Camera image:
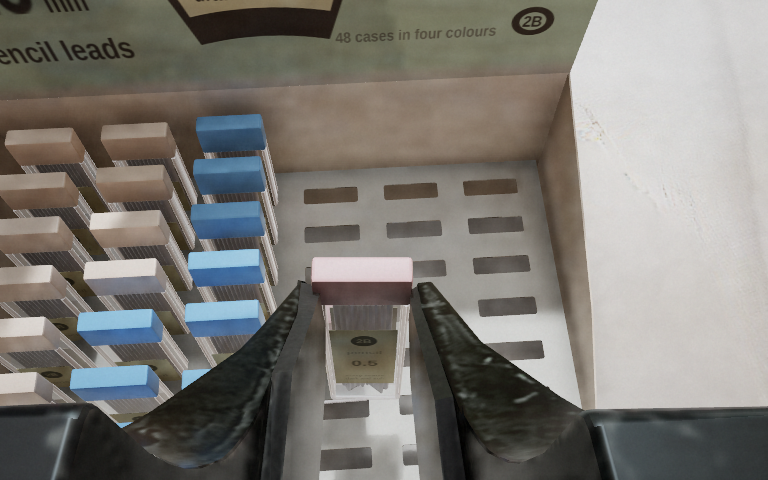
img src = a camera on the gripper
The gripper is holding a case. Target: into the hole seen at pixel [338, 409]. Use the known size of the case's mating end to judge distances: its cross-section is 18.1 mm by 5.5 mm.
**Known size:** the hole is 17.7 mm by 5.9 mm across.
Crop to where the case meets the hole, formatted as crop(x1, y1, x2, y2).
crop(280, 250, 510, 480)
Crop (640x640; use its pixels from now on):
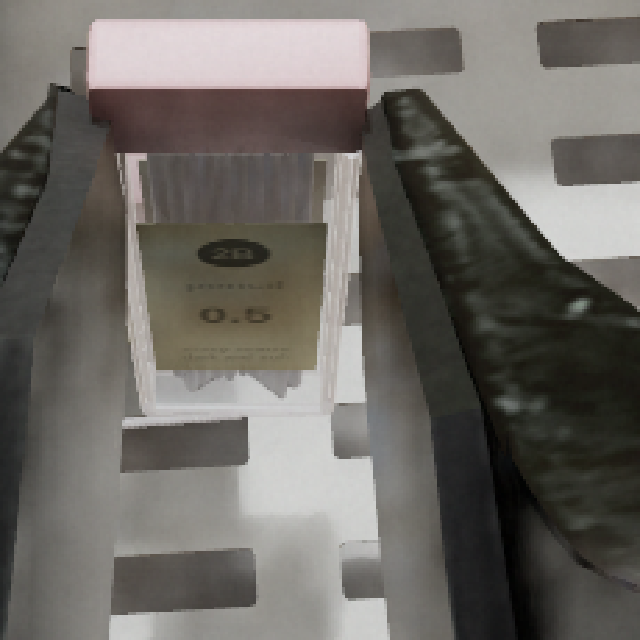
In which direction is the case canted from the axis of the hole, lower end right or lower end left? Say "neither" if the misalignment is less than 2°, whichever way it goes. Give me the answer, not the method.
neither
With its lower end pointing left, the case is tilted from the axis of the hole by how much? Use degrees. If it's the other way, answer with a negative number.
0.6
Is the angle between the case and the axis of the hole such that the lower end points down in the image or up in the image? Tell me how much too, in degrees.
1.1° down
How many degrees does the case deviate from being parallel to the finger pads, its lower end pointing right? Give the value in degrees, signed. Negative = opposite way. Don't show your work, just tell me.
-0.1
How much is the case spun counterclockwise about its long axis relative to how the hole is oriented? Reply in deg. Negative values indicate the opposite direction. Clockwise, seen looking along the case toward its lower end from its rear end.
-3.2
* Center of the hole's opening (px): [162, 442]
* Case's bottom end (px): [237, 389]
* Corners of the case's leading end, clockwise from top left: [143, 362], [332, 361], [333, 417], [141, 418]
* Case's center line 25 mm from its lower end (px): [235, 301]
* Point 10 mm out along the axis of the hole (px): [157, 416]
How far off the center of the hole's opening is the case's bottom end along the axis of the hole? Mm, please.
Can't tell exactly from nearly end-on: about 8 to 32 mm. A side view would help.
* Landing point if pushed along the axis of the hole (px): [241, 440]
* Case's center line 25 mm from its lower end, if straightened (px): [232, 307]
